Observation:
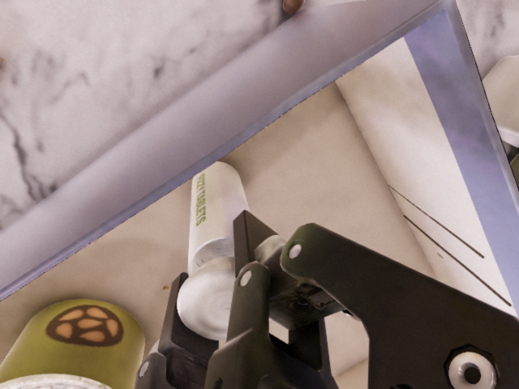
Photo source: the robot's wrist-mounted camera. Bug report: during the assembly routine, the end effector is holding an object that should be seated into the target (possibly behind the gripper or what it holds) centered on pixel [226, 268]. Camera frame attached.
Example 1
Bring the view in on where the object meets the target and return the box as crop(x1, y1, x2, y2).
crop(160, 200, 290, 330)
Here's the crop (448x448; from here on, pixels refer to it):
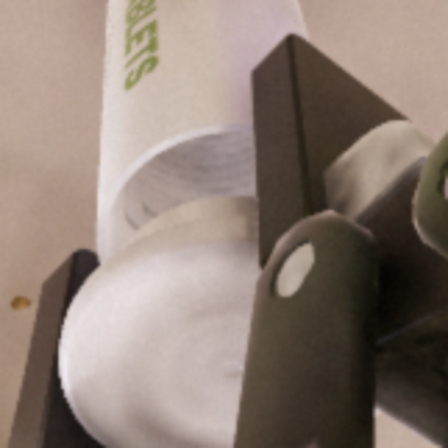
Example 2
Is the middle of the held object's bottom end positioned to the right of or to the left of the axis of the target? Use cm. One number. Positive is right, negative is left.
0.0
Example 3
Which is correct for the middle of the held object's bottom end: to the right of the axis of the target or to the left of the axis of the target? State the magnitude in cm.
0.0 cm
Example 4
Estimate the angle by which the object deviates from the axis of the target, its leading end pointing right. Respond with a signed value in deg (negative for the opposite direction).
+4
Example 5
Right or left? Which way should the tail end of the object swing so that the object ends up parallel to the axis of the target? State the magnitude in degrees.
right, 4°
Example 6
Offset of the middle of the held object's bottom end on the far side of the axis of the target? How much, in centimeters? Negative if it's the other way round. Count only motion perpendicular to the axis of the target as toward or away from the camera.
+0.3
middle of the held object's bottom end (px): (231, 296)
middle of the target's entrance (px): (228, 234)
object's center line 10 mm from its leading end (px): (231, 363)
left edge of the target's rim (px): (105, 251)
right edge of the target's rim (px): (349, 218)
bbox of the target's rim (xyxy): [106, 132, 348, 329]
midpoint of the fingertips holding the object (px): (230, 196)
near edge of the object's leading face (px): (219, 196)
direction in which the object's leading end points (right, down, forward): [-0.09, -0.45, 0.89]
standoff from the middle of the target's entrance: 0.6 cm
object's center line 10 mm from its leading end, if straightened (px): (238, 361)
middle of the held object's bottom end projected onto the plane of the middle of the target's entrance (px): (227, 259)
